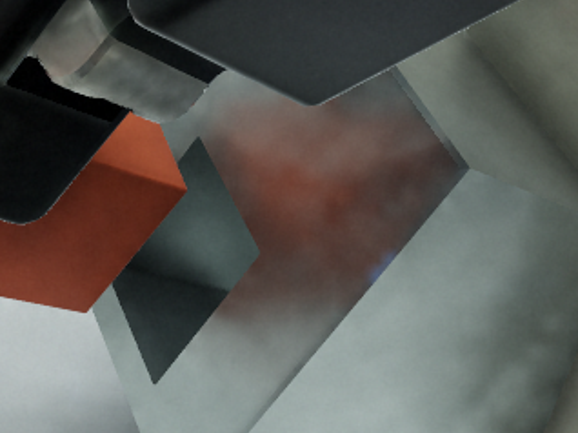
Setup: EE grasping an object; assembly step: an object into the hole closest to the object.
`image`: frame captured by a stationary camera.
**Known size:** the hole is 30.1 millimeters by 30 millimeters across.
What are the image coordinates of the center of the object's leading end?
[114, 193]
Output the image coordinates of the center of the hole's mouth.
[176, 257]
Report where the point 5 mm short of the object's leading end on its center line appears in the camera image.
[87, 185]
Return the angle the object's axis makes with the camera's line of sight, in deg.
59°
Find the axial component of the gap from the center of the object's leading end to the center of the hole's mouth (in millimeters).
8.1 mm
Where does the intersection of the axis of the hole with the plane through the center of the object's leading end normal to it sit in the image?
[134, 247]
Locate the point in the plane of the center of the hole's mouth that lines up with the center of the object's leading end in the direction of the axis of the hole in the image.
[155, 204]
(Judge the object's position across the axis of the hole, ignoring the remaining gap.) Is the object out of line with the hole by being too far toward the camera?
No
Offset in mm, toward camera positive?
-10.3 mm
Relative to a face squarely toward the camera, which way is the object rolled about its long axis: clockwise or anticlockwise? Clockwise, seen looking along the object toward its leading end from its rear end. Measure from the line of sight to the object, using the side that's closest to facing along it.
clockwise
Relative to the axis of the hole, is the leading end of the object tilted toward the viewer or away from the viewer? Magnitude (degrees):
0°
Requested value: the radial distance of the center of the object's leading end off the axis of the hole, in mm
12.8 mm
